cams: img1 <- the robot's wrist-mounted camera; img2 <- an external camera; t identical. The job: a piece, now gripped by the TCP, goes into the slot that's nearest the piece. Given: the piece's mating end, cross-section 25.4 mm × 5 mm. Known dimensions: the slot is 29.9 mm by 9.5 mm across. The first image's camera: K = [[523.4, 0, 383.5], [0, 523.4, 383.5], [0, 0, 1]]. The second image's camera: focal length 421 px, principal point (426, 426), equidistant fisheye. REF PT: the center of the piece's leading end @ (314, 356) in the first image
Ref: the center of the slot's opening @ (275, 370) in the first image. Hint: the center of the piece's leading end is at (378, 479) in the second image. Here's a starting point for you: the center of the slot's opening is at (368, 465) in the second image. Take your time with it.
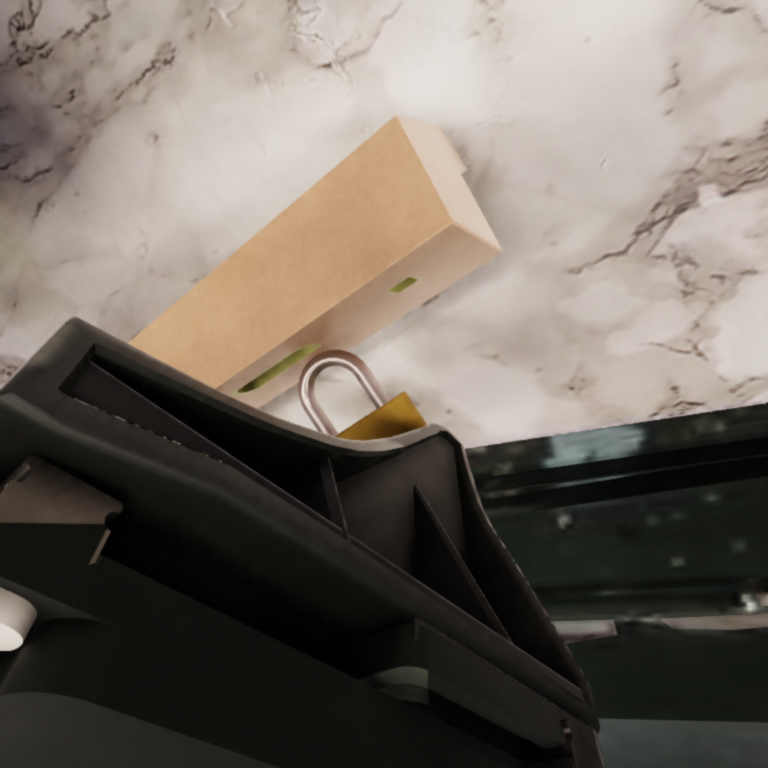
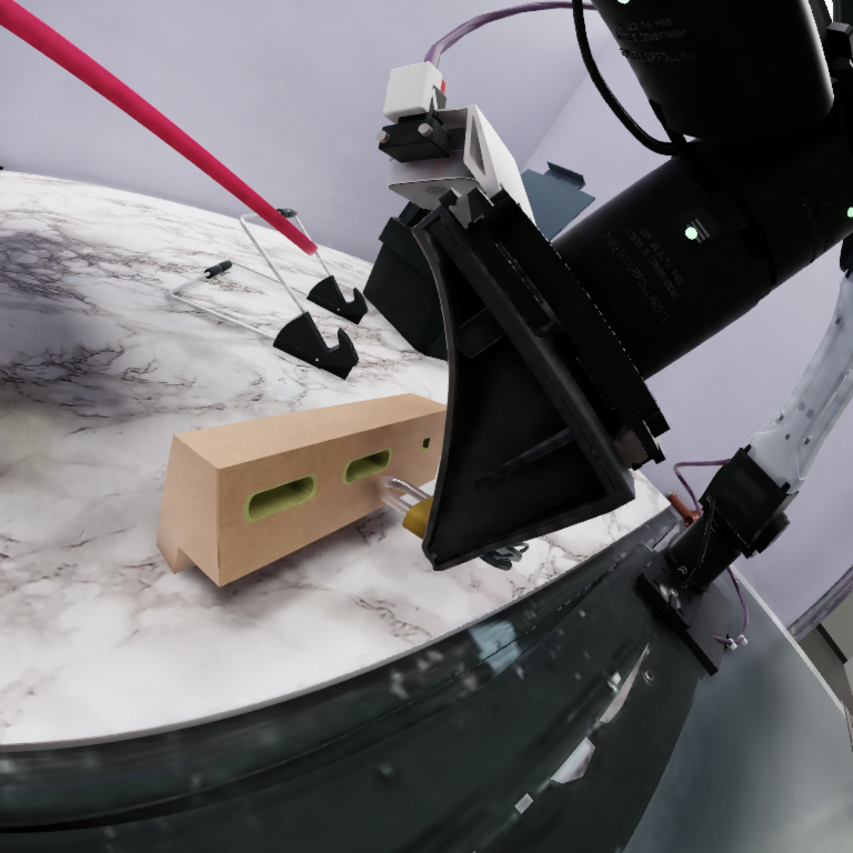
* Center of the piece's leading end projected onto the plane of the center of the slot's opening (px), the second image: (377, 478)
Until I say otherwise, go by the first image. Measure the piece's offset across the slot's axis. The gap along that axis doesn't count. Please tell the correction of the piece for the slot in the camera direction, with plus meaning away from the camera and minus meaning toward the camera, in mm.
-2.5 mm
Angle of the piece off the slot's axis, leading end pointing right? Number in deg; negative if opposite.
-8.2
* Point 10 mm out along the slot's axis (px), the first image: (289, 400)
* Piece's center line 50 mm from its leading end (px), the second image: (472, 539)
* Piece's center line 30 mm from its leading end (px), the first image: (367, 437)
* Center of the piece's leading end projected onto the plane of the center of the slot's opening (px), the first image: (314, 355)
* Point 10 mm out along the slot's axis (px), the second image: (387, 474)
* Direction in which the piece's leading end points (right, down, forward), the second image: [-0.82, -0.47, 0.33]
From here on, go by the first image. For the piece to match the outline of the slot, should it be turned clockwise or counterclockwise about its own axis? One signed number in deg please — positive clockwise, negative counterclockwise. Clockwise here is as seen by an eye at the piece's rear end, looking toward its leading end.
-8.2
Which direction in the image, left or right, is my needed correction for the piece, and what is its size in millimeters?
Left, 12.5 mm
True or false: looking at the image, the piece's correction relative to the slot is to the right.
False
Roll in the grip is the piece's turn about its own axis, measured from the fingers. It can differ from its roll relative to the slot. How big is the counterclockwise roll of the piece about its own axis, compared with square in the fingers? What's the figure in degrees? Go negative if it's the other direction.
-8.9
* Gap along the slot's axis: 0.2 mm
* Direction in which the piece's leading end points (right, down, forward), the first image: [-0.55, -0.83, 0.01]
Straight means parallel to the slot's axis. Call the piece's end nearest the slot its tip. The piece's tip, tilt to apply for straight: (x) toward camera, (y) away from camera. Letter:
y
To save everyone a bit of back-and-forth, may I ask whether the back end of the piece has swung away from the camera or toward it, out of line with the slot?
Away
